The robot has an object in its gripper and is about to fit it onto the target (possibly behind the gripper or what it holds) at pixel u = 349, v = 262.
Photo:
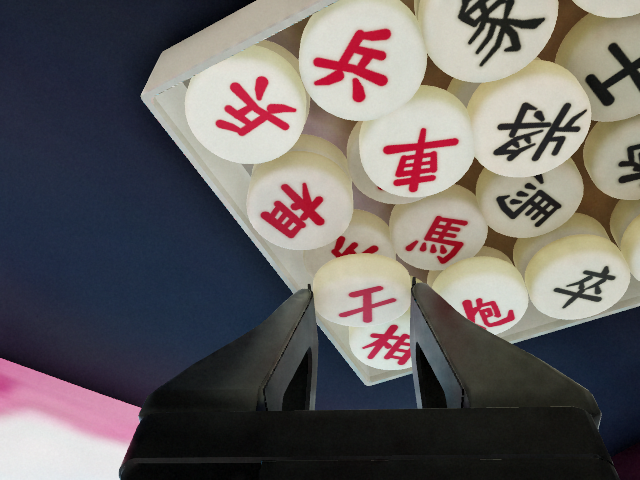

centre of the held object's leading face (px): (361, 277)
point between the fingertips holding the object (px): (362, 304)
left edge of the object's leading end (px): (313, 279)
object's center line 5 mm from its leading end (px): (362, 293)
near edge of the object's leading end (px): (360, 250)
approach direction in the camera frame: [0.02, -0.65, 0.76]
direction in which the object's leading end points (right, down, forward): [0.00, -0.81, 0.58]
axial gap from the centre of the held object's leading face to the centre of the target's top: 6.4 mm
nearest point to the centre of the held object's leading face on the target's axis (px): (349, 278)
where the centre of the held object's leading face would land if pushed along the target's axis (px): (360, 261)

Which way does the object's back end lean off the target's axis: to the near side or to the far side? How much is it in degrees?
far side, 14 deg

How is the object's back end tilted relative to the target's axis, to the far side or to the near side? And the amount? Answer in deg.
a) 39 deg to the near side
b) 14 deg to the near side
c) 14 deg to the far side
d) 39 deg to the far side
c
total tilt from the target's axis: 14 deg
